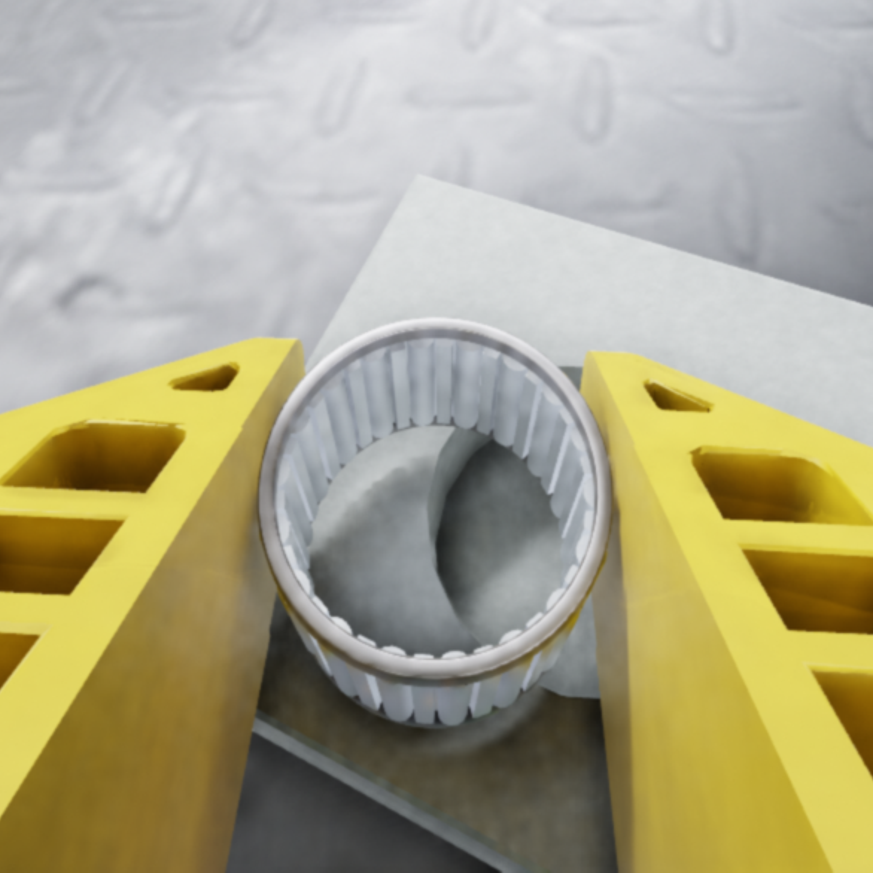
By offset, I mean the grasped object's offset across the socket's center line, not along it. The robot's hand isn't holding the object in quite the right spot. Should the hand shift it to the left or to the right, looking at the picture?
It should shift it to the right.
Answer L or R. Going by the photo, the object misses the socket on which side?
L
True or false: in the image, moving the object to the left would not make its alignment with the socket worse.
False
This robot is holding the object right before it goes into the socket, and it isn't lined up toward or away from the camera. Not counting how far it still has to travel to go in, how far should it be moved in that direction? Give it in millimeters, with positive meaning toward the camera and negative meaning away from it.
-5 mm
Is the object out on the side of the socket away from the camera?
No
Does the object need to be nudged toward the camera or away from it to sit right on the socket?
Away from it
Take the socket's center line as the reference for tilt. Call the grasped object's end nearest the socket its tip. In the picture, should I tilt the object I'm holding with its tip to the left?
No
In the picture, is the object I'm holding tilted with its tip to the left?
Yes
